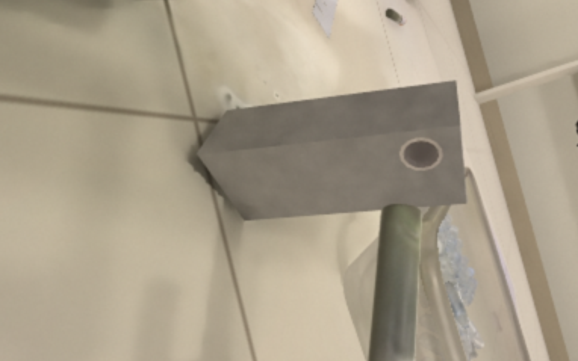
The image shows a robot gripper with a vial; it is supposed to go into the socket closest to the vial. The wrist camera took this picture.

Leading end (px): [401, 209]
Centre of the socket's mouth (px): [421, 154]
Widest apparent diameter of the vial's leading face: 40 px
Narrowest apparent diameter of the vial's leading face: 11 px
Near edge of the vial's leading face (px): [401, 203]
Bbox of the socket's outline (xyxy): [403, 140, 438, 167]
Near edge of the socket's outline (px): [421, 140]
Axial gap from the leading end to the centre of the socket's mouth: 35.5 mm
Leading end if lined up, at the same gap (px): [419, 218]
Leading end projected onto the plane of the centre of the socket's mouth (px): [406, 146]
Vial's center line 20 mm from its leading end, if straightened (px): [398, 256]
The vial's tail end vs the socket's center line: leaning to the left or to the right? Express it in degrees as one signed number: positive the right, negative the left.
-1
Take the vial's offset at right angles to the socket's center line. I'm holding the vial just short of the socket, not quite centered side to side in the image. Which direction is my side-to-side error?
Leftward.
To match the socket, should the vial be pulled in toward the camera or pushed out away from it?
Pushed out
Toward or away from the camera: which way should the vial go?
Away from the camera
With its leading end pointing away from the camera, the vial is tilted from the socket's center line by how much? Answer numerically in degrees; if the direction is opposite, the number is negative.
-25
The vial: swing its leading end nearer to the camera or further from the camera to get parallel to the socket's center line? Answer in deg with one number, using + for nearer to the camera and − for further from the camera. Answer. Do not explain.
-25
